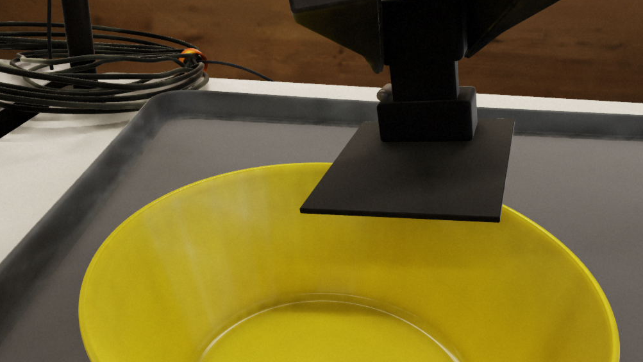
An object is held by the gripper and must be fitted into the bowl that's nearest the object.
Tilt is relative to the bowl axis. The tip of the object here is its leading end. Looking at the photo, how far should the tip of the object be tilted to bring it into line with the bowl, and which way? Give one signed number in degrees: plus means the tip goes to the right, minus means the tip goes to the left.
-12°
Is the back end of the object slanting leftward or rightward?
It slants leftward.
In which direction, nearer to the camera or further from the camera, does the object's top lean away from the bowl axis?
nearer
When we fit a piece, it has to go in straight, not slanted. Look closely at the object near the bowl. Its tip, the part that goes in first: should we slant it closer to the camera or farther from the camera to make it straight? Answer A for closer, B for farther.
A
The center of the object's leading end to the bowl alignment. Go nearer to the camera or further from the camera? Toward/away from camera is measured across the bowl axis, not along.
nearer
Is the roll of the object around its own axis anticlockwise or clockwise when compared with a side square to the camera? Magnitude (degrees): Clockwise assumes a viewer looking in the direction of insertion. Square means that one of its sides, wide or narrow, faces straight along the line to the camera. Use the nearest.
14° clockwise
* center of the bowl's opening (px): (345,261)
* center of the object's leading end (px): (417,164)
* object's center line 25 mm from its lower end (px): (410,95)
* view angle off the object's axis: 64°
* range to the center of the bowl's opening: 19.8 cm
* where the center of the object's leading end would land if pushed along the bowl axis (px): (404,250)
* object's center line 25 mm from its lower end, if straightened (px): (427,94)
